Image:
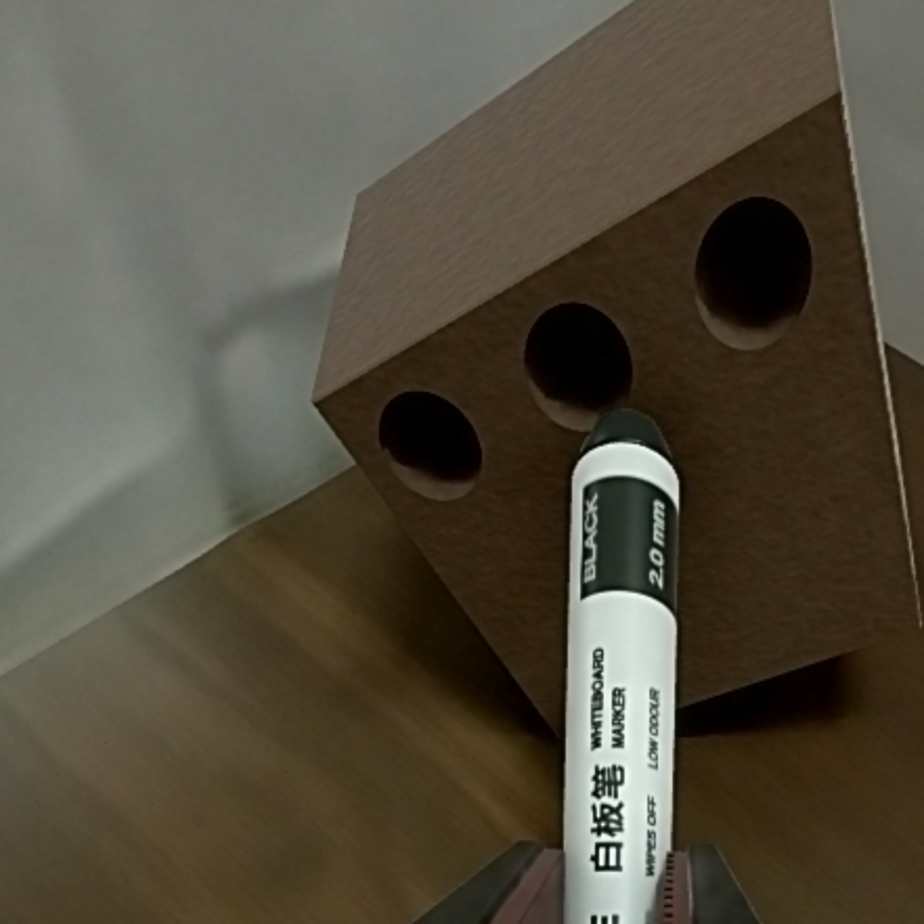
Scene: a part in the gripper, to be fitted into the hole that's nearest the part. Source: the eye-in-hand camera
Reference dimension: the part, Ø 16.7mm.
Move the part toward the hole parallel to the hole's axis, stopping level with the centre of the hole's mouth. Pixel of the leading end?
(628, 374)
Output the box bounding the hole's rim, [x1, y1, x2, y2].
[524, 303, 632, 430]
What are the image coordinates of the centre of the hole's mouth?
(578, 370)
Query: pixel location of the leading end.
(626, 435)
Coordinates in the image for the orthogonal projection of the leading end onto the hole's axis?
(574, 432)
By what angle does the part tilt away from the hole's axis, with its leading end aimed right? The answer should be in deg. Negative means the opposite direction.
-1
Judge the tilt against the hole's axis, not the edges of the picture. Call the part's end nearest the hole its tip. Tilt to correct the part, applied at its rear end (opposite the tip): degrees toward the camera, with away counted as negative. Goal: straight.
19°
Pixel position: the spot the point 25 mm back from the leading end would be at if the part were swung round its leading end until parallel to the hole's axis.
(623, 550)
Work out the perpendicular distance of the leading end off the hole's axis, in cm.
0.81
